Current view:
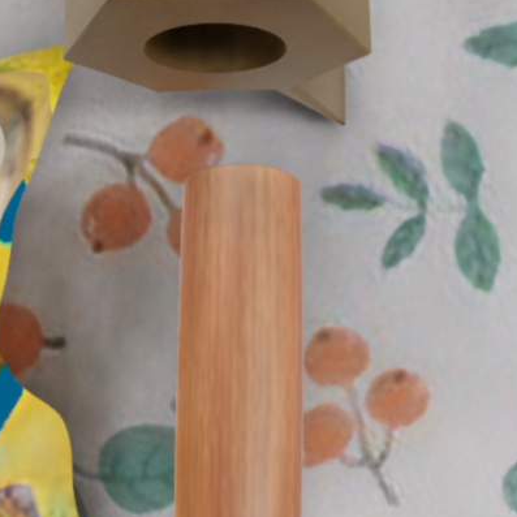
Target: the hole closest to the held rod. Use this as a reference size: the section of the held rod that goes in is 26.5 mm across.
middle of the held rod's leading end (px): (242, 186)
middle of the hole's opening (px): (215, 50)
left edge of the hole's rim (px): (143, 52)
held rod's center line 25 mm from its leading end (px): (242, 292)
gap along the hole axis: 32.9 mm
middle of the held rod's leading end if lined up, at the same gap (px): (215, 184)
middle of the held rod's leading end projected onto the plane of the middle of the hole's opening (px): (242, 54)
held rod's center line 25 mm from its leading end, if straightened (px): (242, 294)
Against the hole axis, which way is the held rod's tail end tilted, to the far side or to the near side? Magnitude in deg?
12 degrees to the near side
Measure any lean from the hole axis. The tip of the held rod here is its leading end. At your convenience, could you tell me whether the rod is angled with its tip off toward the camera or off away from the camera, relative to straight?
Away
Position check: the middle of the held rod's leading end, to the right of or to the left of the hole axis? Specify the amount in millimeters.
6.1 mm right
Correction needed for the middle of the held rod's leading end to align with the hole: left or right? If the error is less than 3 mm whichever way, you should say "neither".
left
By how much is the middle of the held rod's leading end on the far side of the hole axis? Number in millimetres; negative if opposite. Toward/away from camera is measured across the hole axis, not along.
2.5
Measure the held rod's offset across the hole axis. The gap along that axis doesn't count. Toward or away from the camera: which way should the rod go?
Toward the camera
